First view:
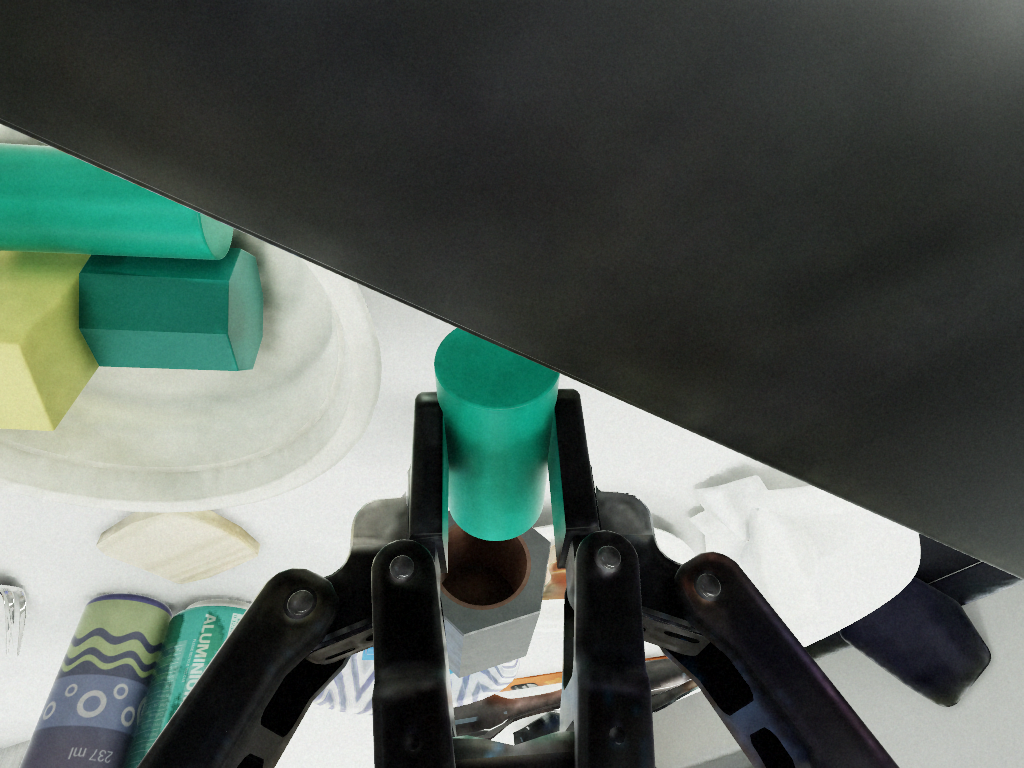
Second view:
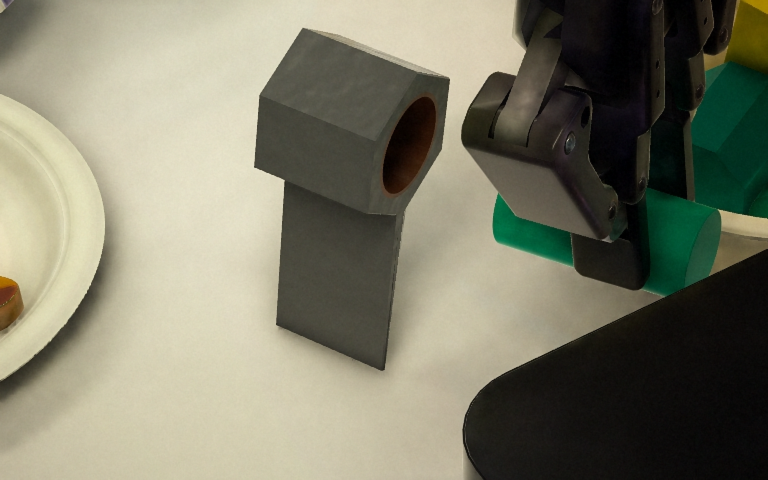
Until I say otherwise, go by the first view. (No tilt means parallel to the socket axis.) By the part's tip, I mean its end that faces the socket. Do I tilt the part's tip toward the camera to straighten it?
Yes.

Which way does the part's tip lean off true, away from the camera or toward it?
Away

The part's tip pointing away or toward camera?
away

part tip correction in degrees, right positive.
-4

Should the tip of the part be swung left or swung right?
It should be swung left.

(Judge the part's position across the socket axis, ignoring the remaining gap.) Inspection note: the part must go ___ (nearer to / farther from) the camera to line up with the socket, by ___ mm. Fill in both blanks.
Nearer to, 2 mm

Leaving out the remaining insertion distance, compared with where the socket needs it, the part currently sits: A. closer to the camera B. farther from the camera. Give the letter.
B

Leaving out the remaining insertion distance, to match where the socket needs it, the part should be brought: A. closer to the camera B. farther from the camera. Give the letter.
A

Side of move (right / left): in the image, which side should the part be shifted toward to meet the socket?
Left

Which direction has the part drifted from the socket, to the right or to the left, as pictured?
It has drifted to the right.

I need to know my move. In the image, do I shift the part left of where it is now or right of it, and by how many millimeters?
Left of it, 2 mm
